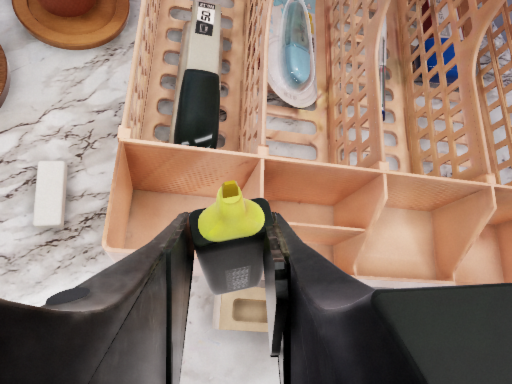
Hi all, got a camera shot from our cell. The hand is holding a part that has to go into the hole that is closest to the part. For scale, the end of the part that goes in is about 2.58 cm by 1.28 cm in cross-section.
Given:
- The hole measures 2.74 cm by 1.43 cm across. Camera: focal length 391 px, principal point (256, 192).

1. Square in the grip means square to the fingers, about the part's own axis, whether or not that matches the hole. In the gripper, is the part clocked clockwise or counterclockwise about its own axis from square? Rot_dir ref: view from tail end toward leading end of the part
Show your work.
Across its leading end, its midline runs from (210, 285) to (257, 274)
Square in the fingers, that would run from (209, 280) to (258, 279)
So it's rolled about 12° counterclockwise
Final answer: counterclockwise

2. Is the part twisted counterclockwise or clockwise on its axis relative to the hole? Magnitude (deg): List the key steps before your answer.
Across its leading end, its midline runs from (210, 285) to (257, 274)
Matched to the hole, that would run from (209, 278) to (258, 281)
So it's rolled about 15° counterclockwise
Final answer: counterclockwise, 15°

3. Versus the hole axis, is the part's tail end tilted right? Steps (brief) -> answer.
Leading end at (234, 280)
50 mm back along its center line: (232, 245)
If it were straight, that would be at (257, 267)
The difference has a component of 24.1 px left
At about 2.56 px/mm, that's 24.1 / 2.56 = 9.4 mm
Its tail end leans asin(9.4 / 50) = 11° that way, so its leading end points right
Final answer: no

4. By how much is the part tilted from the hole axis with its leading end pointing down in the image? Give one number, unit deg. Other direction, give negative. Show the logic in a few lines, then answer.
Leading end at (234, 280)
50 mm back along its center line: (232, 245)
If it were straight, that would be at (257, 267)
The difference has a component of 22.0 px up in the image
At about 2.62 px/mm, that's 22.0 / 2.62 = 8.4 mm
Its tail end leans asin(8.4 / 50) = 10° that way, so its leading end points down in the image
Final answer: 10

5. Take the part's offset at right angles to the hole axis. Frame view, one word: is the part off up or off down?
up

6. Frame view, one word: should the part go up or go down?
down

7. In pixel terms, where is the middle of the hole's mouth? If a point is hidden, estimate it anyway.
(252, 310)

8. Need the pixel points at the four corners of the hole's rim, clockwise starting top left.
(233, 297), (273, 300), (272, 323), (231, 320)

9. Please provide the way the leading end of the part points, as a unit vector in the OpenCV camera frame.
[-0.04, 0.47, 0.88]

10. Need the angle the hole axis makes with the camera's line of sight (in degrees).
13°

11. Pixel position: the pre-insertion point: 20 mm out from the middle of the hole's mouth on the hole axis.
(260, 309)

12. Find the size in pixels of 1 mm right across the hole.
1.5

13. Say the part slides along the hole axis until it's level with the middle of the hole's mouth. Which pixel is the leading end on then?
(216, 289)
